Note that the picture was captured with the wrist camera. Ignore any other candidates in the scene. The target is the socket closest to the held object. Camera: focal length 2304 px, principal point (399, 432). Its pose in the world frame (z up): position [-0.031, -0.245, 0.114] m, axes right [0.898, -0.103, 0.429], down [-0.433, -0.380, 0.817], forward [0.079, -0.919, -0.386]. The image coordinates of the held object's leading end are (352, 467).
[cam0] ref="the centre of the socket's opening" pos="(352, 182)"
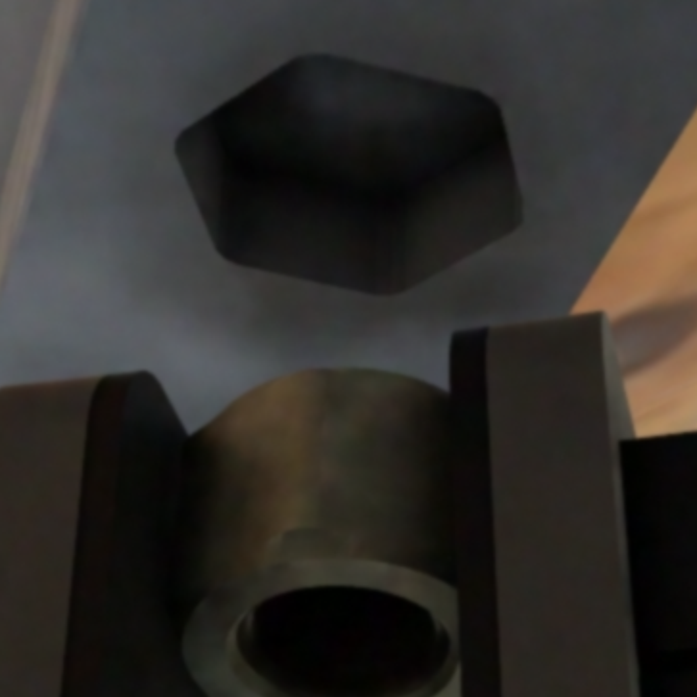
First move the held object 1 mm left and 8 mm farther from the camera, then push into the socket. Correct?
Not yet. That move goes the wrong way. Swing the held object's tail end 4 degrees farther from the camera, pivoting on its leading end. Shift the held object 1 mm left and 8 mm closer to the camera. Then slide it straight in.
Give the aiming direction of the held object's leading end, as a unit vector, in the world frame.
[0.41, -0.30, -0.86]
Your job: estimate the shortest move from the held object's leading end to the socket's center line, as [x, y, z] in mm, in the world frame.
[1.4, 8.1, -1.5]
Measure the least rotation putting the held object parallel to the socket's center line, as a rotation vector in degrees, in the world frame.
[4, 0, 2]
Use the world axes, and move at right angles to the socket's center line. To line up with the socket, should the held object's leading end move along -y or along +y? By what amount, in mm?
8 mm +y
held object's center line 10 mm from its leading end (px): (343, 636)
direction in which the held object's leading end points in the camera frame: [0.03, -0.76, 0.64]
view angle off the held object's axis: 51 degrees
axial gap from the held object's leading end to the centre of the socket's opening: 11 mm
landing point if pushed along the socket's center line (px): (359, 291)
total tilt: 5 degrees
